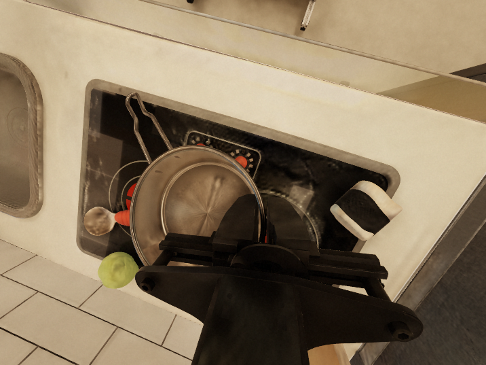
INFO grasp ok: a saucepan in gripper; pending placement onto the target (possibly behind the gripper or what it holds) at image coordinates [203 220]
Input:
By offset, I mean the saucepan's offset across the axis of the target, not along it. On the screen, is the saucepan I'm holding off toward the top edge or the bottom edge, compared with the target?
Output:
top
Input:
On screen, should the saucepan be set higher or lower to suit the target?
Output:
lower
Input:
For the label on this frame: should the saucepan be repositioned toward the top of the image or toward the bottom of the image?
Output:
Bottom
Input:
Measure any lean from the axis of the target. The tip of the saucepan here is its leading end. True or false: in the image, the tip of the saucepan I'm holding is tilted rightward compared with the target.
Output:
True
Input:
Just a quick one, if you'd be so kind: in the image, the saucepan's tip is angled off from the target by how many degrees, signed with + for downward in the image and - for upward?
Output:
+14.9°
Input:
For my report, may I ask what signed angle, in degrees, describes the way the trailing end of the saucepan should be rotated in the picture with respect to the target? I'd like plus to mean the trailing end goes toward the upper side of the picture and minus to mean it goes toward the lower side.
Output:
-14.9°
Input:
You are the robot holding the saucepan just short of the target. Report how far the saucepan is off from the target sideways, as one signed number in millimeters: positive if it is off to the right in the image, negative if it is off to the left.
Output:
+11.6 mm
